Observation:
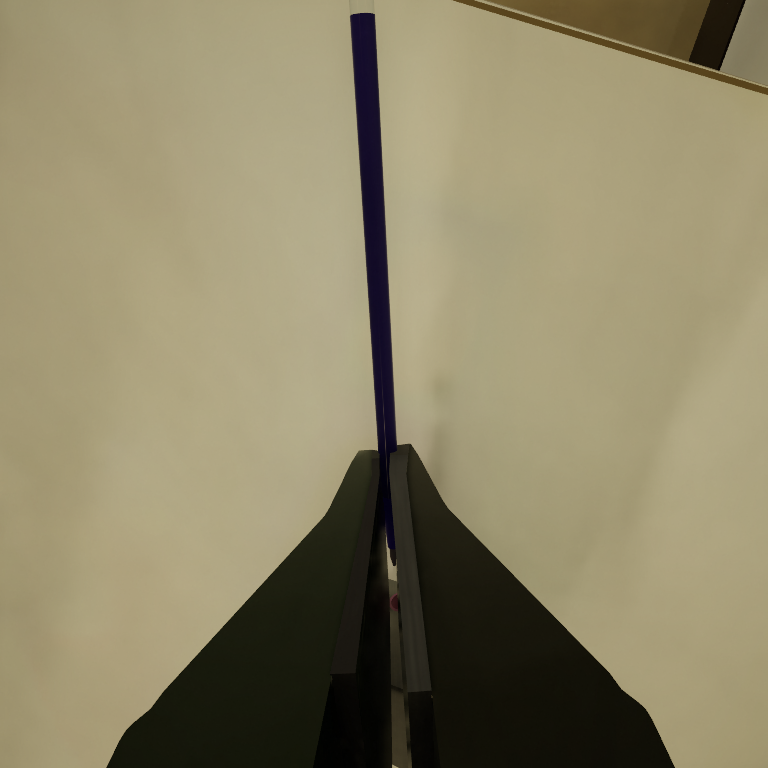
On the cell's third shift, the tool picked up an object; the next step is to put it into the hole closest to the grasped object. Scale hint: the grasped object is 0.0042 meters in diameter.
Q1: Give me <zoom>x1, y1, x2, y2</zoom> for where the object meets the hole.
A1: <zoom>290, 450, 520, 680</zoom>
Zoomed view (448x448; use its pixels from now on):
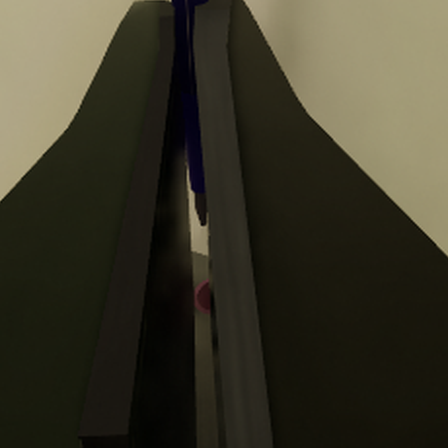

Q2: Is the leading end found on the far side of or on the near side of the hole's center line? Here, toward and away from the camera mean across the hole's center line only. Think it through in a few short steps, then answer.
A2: Leading end at [203, 224], hole at [217, 294]
Gap along the axis ≈ 8.4 mm
Pushed straight in, it lands at [216, 277]
Its miss has a component of 17.0 px to the far side
Scale that way ≈ 6.12 px/mm
Offset = 17.0 / 6.12 = 2.8 mm
=> Far side

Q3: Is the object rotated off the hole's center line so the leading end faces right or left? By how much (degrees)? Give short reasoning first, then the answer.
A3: Leading end at [203, 224]
20 mm back along its center line: [195, 80]
If it were straight, that would be at [169, 87]
The difference has a component of 26.2 px right
At about 8.96 px/mm, that's 26.2 / 8.96 = 2.9 mm
Its tail end leans asin(2.9 / 20) = 8° that way, so its leading end points left
=> Left, 8 deg

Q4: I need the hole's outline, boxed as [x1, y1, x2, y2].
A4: [197, 278, 238, 311]

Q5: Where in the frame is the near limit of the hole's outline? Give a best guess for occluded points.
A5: [221, 310]

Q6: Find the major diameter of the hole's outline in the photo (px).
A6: 42 px

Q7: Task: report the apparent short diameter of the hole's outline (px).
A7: 31 px

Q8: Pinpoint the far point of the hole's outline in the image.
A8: [214, 279]

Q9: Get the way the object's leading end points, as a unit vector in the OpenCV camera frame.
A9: [0.05, 0.92, 0.38]

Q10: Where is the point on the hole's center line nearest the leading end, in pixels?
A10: [204, 241]
